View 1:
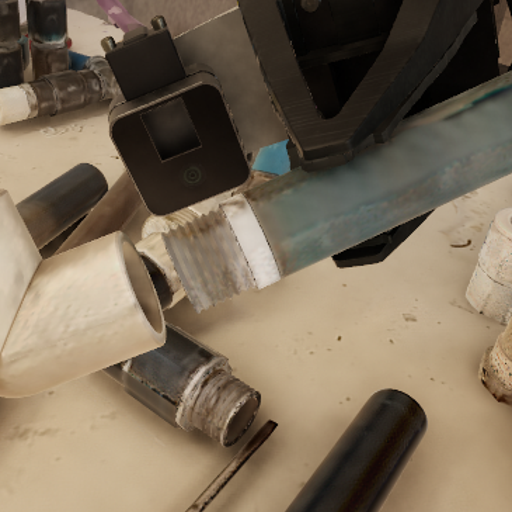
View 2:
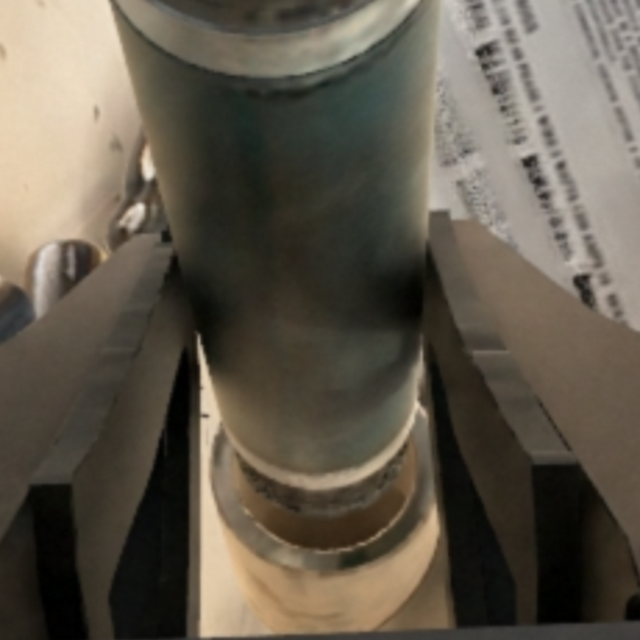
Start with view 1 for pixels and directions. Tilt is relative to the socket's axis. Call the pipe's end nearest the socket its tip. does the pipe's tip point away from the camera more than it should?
no

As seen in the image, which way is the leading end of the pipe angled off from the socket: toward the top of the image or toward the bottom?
bottom
